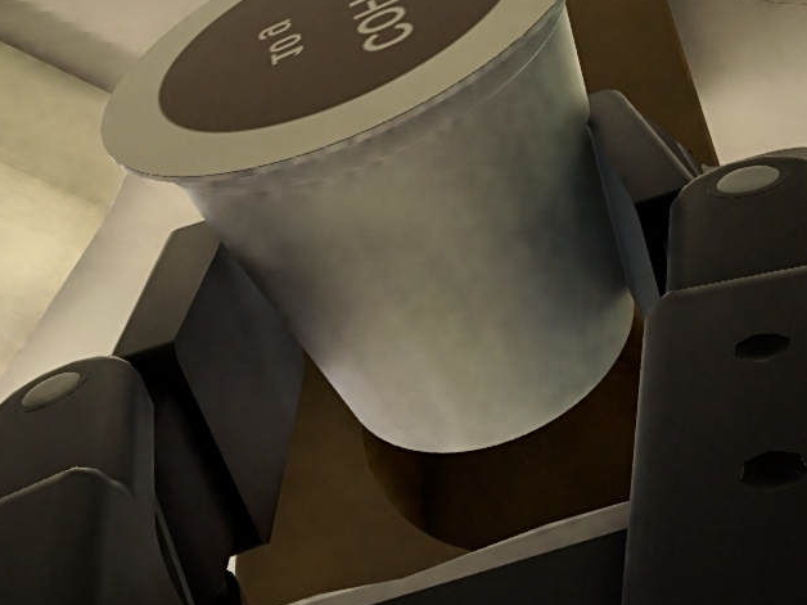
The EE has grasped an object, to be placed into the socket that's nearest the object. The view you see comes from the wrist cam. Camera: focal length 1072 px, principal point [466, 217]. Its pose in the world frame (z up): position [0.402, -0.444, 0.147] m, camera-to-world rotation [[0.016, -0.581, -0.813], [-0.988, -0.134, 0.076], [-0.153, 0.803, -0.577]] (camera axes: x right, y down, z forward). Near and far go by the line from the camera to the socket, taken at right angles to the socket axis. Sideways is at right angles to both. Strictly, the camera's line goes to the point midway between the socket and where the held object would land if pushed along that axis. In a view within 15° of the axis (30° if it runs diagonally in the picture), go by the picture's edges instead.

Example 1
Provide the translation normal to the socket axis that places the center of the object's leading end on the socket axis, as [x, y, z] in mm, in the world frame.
[0.0, -0.2, 0.4]

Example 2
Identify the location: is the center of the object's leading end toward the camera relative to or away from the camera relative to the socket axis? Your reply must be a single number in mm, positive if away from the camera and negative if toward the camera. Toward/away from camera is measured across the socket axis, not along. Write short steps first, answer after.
Leading end at [487, 336], socket at [516, 393]
Gap along the axis ≈ 13.9 mm
Pushed straight in, it lands at [515, 390]
Its miss has a component of 2.7 px away from the camera
Scale that way ≈ 6.61 px/mm
Offset = 2.7 / 6.61 = 0.4 mm
=> +0.4

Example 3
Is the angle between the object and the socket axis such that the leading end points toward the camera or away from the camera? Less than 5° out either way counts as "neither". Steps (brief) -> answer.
If it were straight, the object would be seen about 35° from end-on
It's seen about 51° from end-on
Its rear end leans 51 - 35 = 16° away from the camera, so its leading end points toward the camera
=> toward

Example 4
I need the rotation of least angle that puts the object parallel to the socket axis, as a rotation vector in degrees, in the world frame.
[4, -14, -7]

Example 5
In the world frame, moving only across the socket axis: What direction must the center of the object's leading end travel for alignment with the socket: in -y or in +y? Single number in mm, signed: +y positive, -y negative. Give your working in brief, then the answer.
Move right ≈ 0.0 mm, along [0.25, -0.82, -0.52]
Move away from the camera ≈ -0.4 mm, along [-0.15, 0.49, -0.86]
y: 0.0 × -0.82 + -0.4 × 0.49 = -0.2 mm
=> -0.2
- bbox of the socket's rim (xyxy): [362, 258, 681, 553]
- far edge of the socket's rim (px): [458, 278]
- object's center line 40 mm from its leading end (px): [355, 56]
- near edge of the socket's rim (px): [586, 533]
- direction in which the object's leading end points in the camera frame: [0.35, 0.77, 0.54]
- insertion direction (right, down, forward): [0.27, 0.60, 0.76]
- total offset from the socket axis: 0.4 mm
